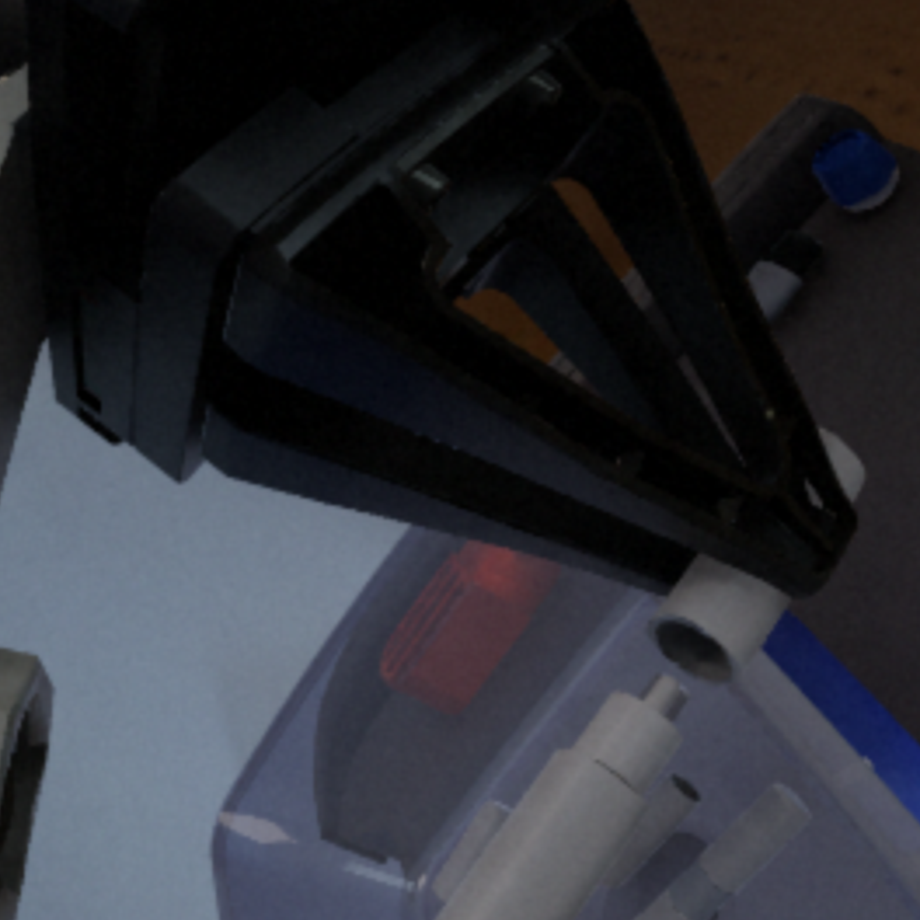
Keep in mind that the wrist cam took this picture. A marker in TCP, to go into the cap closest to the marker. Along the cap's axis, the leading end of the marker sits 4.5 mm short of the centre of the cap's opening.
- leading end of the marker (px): [674, 678]
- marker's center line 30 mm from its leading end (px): [533, 879]
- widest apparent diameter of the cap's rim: 89 px
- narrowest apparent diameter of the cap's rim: 39 px
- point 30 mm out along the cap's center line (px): [559, 846]
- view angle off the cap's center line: 63.9°
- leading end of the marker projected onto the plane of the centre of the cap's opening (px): [692, 651]

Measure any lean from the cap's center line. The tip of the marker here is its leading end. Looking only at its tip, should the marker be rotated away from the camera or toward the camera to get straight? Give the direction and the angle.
Away from the camera, 5.2°

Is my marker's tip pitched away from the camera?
No.

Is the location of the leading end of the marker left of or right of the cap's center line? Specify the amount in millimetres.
0 mm
